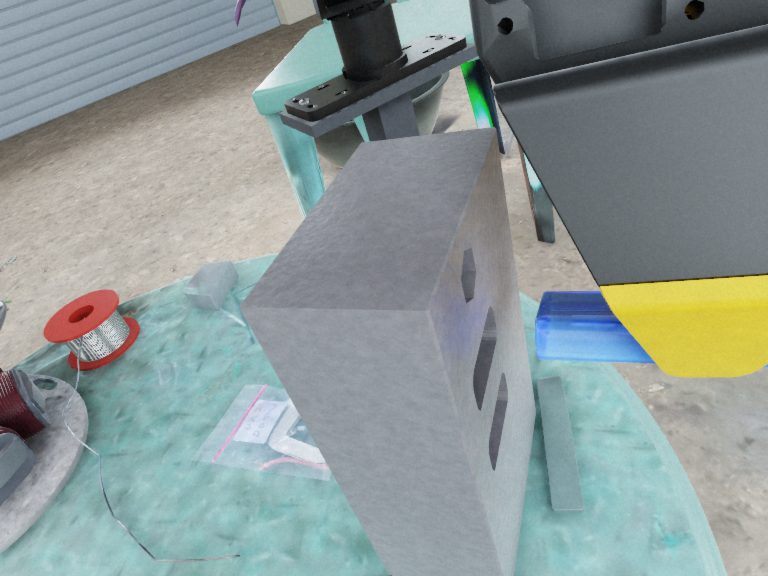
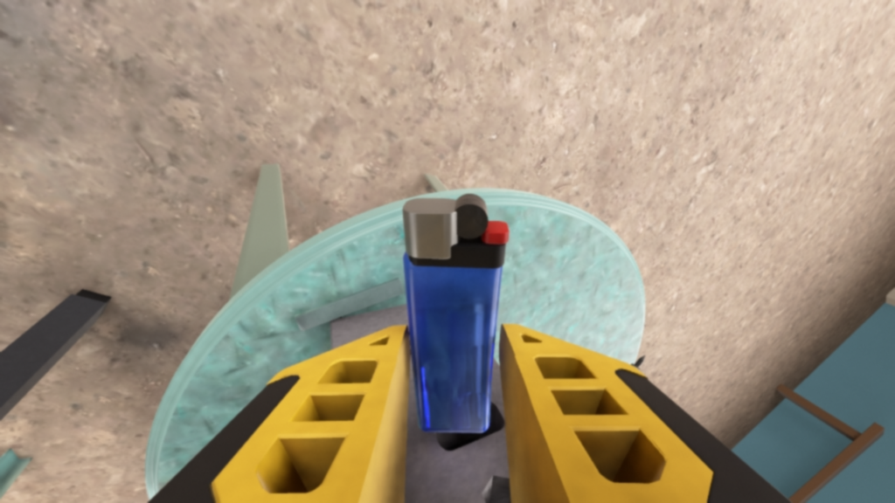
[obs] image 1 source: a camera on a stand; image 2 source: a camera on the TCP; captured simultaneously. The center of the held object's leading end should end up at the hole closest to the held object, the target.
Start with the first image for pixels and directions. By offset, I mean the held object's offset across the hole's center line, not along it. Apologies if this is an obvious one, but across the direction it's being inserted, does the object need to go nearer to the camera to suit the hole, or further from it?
nearer
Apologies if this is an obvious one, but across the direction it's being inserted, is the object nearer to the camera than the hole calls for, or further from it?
further
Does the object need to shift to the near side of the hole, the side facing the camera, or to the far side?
near
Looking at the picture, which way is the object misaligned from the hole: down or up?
Up
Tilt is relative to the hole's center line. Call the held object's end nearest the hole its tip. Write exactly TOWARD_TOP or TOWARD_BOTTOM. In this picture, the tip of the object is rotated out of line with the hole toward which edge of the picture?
TOWARD_BOTTOM
